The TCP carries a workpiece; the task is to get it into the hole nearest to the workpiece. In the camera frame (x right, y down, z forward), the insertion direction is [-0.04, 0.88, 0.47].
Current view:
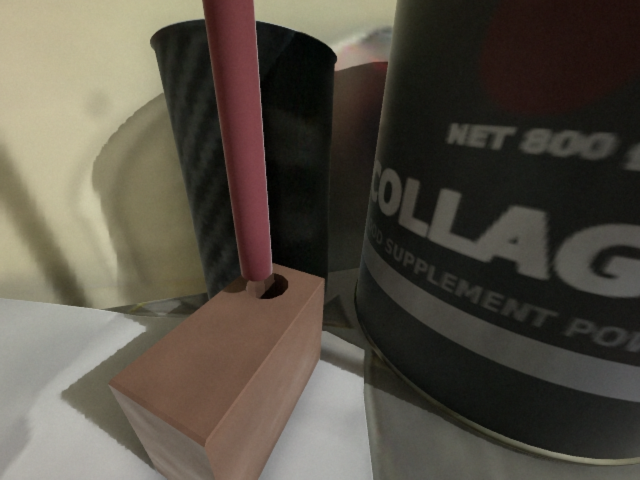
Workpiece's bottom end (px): (257, 274)
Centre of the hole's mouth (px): (267, 285)
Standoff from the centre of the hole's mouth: 6.7 mm
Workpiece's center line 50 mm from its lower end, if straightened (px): (238, 65)
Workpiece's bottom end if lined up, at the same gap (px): (266, 267)
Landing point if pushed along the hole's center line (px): (259, 292)
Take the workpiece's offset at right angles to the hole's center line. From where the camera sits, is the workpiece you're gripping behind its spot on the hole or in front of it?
In front
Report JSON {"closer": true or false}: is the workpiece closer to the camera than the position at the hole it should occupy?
{"closer": true}
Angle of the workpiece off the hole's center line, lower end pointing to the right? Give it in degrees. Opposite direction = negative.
1
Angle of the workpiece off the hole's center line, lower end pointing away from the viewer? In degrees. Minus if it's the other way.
1
